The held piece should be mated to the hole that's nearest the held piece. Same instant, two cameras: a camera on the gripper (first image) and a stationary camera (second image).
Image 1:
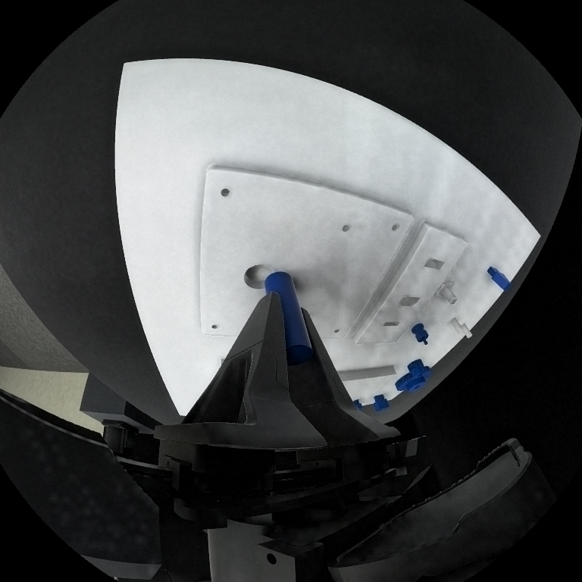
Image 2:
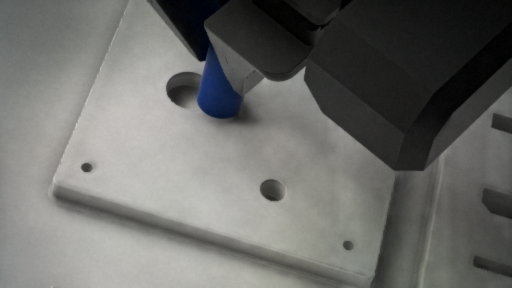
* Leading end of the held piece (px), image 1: [278, 282]
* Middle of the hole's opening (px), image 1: [259, 277]
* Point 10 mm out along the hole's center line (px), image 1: [261, 289]
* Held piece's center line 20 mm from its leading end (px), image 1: [283, 307]
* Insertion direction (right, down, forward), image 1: [-0.16, -0.68, 0.72]
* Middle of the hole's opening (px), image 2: [190, 90]
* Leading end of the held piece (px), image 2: [219, 102]
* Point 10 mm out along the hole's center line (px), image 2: [194, 71]
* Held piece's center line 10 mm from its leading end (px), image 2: [224, 83]
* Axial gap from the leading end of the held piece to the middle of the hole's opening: 0.4 mm
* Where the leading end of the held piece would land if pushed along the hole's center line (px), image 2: [219, 102]
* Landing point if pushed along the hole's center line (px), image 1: [278, 281]
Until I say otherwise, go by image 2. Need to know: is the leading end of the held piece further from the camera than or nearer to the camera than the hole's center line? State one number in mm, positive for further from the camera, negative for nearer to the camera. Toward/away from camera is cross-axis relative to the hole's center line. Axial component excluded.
-2.8
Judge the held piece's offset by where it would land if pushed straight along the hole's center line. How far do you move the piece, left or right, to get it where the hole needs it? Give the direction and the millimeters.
10.8 mm left
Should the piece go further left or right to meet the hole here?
left
